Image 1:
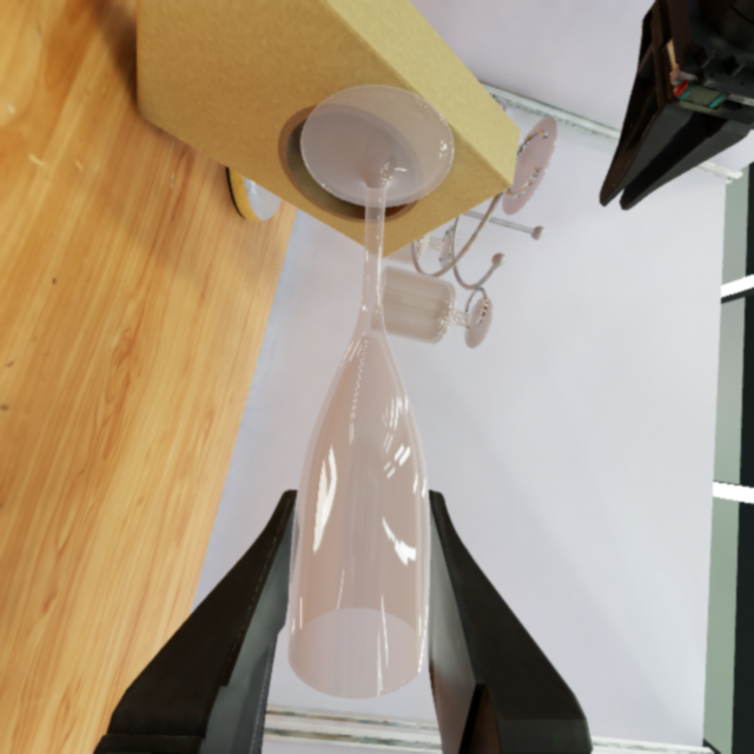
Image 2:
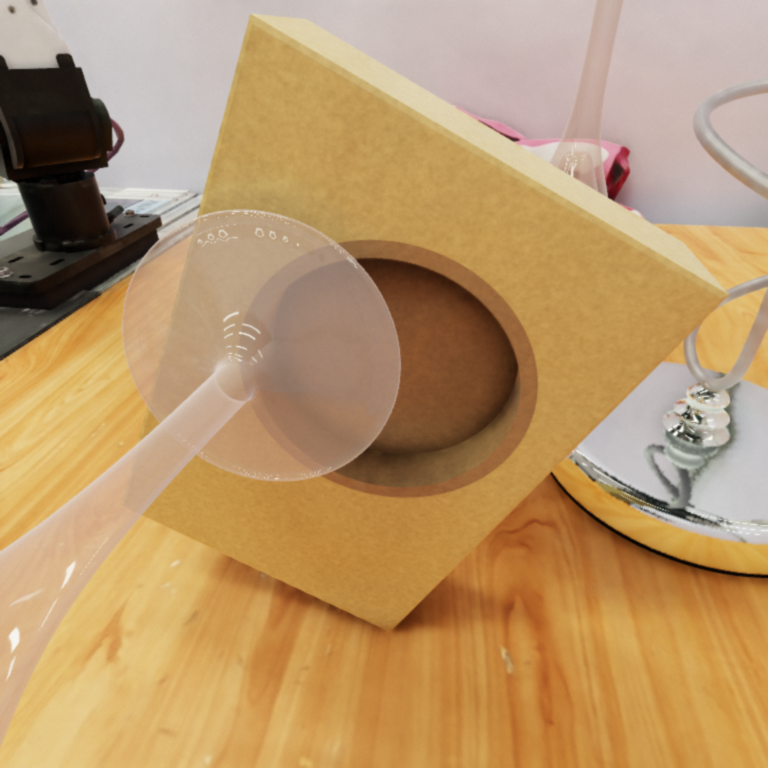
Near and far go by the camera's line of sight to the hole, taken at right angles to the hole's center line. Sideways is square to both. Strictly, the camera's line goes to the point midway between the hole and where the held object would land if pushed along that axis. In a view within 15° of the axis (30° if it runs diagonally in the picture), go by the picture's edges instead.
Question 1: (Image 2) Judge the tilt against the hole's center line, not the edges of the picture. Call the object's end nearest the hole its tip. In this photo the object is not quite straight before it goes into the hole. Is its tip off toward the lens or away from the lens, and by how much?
Away from the lens, 9.7°
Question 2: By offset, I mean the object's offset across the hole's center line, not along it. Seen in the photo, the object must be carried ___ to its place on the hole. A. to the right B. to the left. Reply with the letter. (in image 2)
A
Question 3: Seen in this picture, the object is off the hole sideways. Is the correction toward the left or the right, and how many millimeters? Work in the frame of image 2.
Toward the right, 30.9 mm
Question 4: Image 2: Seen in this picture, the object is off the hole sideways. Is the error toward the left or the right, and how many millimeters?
Toward the left, 30.9 mm
